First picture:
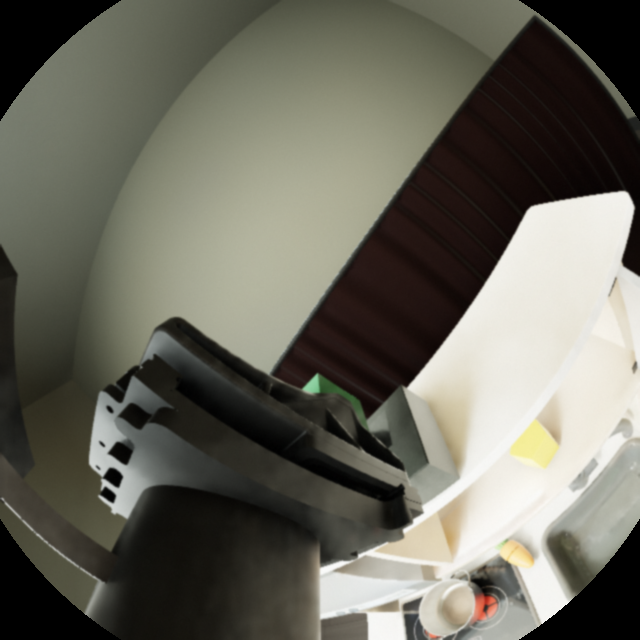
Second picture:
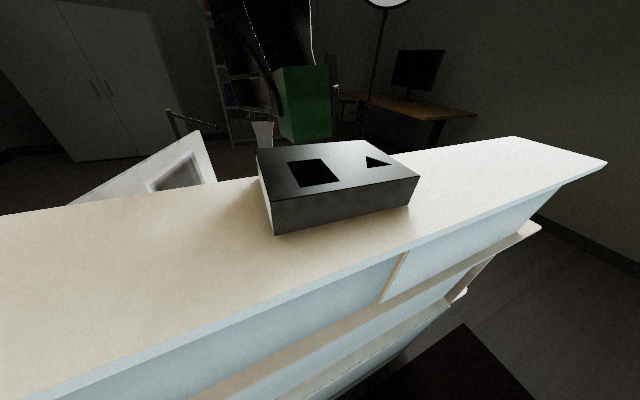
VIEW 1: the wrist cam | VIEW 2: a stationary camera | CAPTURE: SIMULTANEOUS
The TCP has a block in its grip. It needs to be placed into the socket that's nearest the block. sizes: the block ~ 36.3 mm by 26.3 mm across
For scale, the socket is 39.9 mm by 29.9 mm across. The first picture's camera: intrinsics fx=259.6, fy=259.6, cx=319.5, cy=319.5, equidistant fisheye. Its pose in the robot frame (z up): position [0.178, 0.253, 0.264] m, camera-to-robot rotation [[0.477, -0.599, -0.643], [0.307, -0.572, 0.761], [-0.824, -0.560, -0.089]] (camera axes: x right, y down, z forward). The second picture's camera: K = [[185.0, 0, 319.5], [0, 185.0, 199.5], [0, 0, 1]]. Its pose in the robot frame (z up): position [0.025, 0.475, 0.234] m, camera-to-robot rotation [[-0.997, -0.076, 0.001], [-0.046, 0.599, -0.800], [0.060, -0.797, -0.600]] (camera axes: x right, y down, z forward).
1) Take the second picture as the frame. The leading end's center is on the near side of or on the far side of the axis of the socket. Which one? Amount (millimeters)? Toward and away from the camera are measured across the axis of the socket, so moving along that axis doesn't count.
Far side, 7.0 mm
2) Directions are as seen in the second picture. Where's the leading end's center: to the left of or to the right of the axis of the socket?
Left
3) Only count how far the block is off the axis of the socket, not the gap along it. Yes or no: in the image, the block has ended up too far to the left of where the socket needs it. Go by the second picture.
Yes
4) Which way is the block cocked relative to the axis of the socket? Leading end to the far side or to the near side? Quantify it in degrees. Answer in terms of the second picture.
Near side, 6 degrees
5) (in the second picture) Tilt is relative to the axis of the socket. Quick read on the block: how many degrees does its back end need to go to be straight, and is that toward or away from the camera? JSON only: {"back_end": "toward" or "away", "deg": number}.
{"back_end": "toward", "deg": 6}
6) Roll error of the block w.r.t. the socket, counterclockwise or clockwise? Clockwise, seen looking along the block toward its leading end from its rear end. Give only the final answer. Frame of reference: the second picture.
Counterclockwise
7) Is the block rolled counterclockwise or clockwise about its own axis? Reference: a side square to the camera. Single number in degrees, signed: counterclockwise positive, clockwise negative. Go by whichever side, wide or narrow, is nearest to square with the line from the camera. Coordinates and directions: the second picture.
18
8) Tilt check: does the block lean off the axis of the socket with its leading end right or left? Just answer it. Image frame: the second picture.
Right
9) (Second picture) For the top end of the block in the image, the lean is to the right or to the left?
left
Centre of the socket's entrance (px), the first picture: [374, 438]
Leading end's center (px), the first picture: [351, 428]
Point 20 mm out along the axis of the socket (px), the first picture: [353, 427]
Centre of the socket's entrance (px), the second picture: [311, 171]
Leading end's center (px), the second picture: [304, 135]
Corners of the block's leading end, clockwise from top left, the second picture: [280, 134], [311, 129], [332, 136], [294, 143]
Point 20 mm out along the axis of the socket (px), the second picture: [312, 145]
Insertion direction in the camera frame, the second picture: [-0.06, 0.80, 0.60]
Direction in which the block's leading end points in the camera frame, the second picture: [0.09, 0.85, 0.52]
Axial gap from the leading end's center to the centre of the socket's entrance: 24.6 mm
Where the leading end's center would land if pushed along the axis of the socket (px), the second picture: [304, 166]
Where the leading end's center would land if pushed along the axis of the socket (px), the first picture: [378, 443]
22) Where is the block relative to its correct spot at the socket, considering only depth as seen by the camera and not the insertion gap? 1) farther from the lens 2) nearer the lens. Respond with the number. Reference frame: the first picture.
2
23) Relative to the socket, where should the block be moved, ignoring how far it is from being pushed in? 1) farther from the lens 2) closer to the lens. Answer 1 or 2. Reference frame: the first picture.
1
